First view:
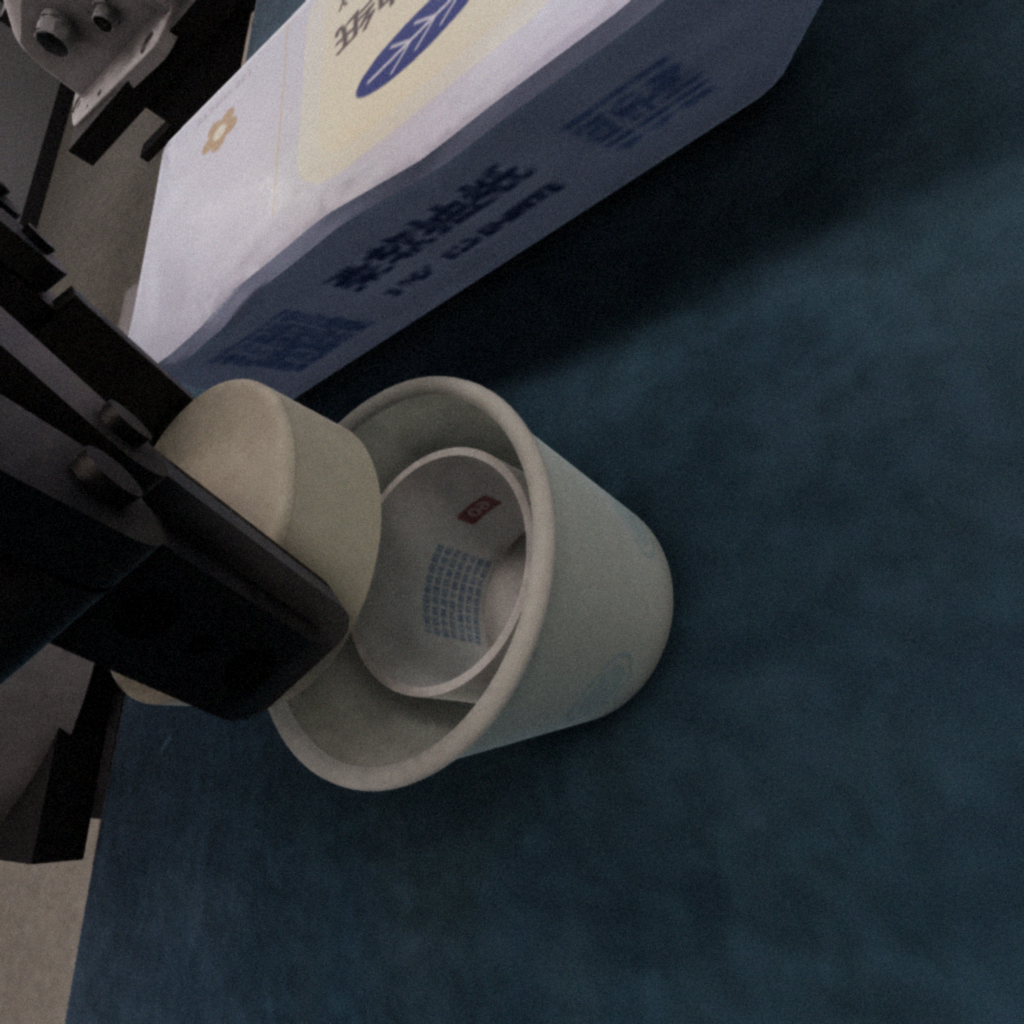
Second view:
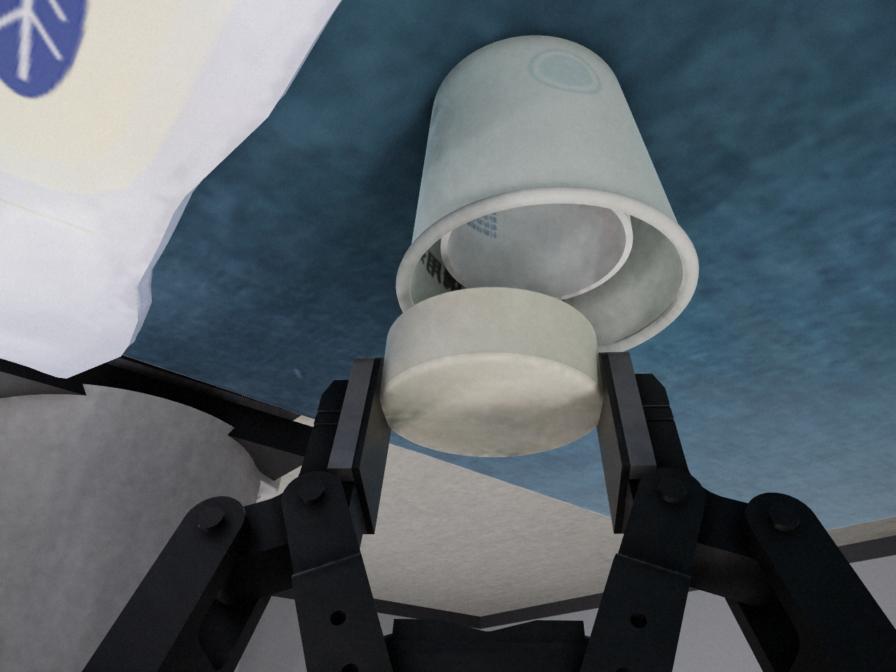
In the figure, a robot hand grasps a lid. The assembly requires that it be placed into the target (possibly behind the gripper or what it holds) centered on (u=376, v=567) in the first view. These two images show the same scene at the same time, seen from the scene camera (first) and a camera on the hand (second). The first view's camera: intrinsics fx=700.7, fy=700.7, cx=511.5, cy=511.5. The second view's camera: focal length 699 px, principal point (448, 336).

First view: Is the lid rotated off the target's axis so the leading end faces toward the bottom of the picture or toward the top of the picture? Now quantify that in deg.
1 deg down

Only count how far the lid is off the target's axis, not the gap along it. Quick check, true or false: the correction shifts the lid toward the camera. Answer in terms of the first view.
True

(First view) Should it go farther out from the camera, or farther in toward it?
Farther in toward the camera, 16.7 mm.
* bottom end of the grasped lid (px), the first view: (282, 558)
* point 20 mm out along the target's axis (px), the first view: (279, 539)
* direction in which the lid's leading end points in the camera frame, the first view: [0.61, 0.28, 0.74]
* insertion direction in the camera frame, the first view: [0.61, 0.27, 0.75]
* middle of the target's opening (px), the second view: (544, 298)
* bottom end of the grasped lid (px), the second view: (490, 347)
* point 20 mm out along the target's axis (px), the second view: (549, 368)
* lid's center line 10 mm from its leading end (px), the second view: (490, 381)
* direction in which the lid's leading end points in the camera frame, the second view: [0.03, -0.85, 0.53]
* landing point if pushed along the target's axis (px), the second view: (490, 321)
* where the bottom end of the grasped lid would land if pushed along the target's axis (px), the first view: (317, 567)

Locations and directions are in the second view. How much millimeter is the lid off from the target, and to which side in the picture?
13.9 mm to the left

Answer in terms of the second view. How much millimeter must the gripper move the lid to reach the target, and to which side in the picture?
13.9 mm to the right

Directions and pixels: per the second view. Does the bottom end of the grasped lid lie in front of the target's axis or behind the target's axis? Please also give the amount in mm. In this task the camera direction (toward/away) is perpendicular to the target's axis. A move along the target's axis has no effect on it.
9.5 mm behind

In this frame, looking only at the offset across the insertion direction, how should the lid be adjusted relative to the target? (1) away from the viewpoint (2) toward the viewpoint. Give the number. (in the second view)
2
